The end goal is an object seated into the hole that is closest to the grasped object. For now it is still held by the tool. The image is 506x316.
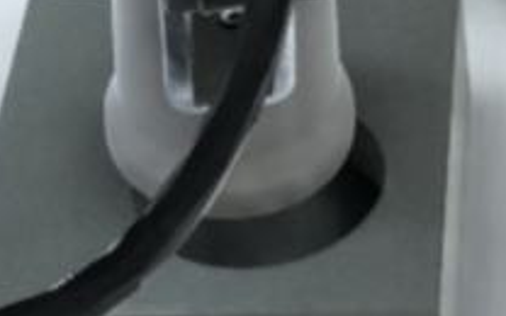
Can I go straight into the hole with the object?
Not yet. Tilt the object's top 5° to the left and 6° further from the camera, pivoting on its leading end. Shift the object 3.4 mm to the right and 8.6 mm nearer to the camera. Then guide it straight in.
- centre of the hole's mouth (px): (257, 178)
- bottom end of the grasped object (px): (230, 130)
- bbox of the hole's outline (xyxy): [131, 94, 385, 268]
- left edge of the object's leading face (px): (107, 145)
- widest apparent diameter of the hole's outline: 257 px
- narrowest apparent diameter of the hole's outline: 170 px
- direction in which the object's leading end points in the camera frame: [0.04, 0.64, 0.76]
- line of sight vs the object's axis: 44°
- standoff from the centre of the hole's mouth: 5.3 mm
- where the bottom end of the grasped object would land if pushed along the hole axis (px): (234, 151)
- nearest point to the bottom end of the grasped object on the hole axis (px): (253, 157)
